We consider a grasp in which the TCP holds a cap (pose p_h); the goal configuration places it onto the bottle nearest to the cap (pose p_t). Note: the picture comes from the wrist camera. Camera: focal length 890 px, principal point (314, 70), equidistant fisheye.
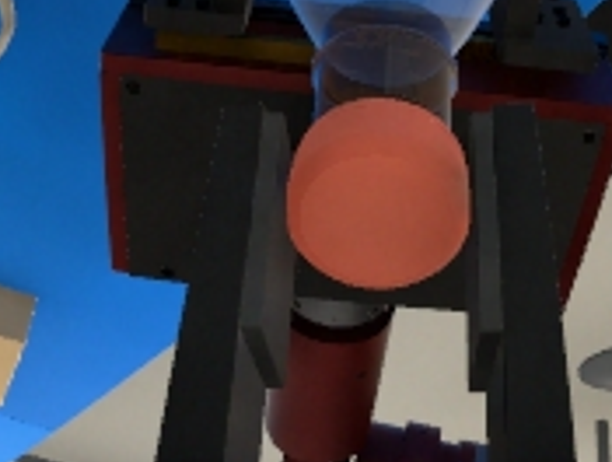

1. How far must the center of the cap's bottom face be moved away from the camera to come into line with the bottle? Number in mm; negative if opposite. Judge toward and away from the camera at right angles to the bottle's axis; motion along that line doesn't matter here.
4.3
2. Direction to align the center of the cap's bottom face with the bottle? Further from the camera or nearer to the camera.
further
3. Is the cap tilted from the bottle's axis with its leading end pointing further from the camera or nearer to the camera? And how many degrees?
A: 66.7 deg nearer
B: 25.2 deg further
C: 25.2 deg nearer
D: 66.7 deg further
B
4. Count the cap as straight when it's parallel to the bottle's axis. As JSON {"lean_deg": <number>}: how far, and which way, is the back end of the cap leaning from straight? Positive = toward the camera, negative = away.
{"lean_deg": 25.2}
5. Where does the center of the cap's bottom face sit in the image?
(380, 172)
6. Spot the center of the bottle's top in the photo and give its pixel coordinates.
(381, 135)
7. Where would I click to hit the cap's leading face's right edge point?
(466, 177)
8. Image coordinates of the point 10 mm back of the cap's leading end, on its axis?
(378, 204)
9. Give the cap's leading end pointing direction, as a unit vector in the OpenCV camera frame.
[0.10, -0.42, 0.90]
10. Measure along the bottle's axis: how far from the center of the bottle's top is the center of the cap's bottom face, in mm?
10.9 mm
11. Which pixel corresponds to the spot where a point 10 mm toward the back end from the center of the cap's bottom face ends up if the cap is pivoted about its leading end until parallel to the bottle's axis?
(377, 222)
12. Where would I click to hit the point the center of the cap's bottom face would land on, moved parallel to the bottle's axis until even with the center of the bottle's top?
(383, 121)
